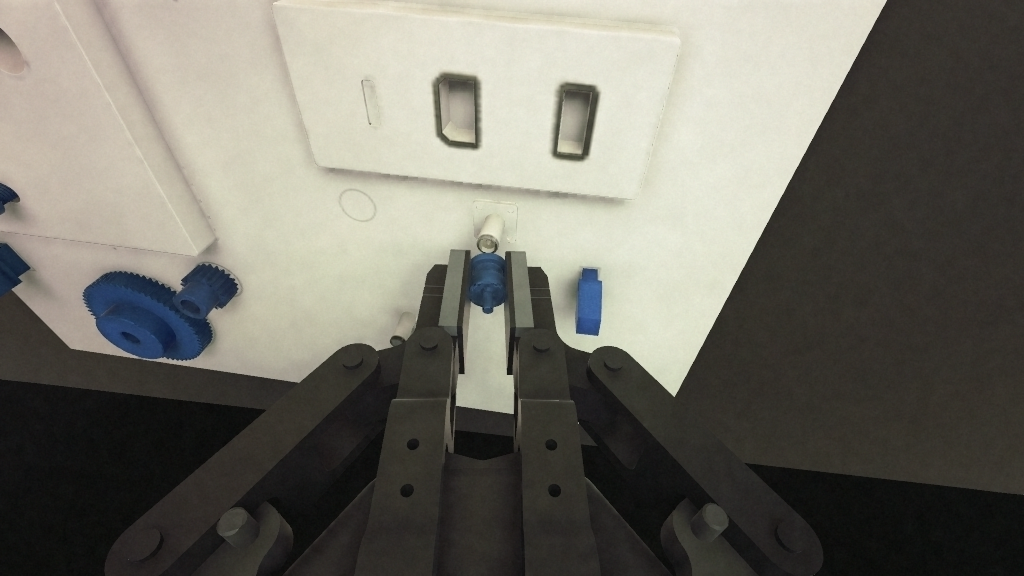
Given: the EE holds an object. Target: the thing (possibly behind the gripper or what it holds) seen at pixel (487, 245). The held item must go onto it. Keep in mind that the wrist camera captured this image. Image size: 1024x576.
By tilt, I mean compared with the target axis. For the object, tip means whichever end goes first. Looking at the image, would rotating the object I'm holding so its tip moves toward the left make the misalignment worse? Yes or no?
Yes
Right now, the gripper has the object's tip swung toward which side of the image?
Left
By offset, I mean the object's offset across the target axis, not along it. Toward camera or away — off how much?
3.0 mm away from the camera.
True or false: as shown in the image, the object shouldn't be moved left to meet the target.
False
